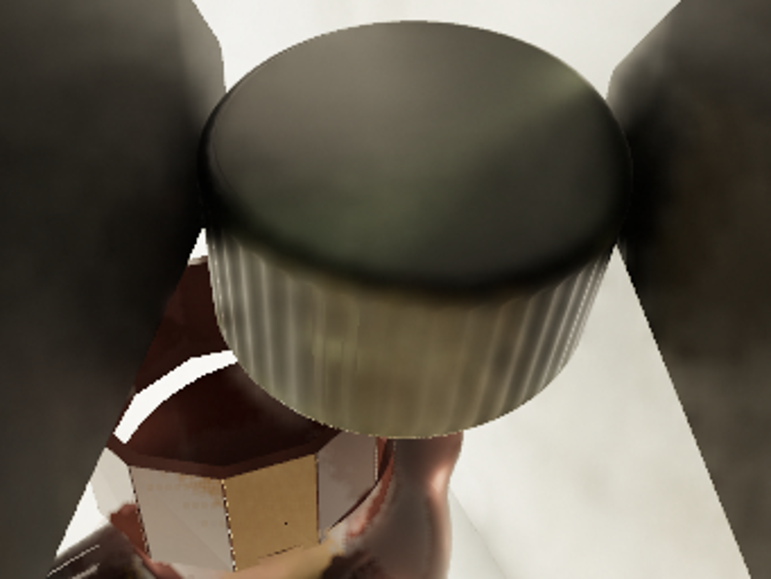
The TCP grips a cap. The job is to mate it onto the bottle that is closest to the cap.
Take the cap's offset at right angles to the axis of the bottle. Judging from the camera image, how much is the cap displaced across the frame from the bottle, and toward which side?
18.1 mm toward the right
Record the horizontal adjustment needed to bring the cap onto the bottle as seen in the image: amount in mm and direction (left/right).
18.1 mm left
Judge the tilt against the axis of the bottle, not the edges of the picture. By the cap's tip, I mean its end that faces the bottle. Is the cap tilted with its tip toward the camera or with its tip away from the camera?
It's tilted 11° with its tip away from the camera.
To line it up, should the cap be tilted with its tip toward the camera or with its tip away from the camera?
Tilt it 11° with its tip toward the camera.
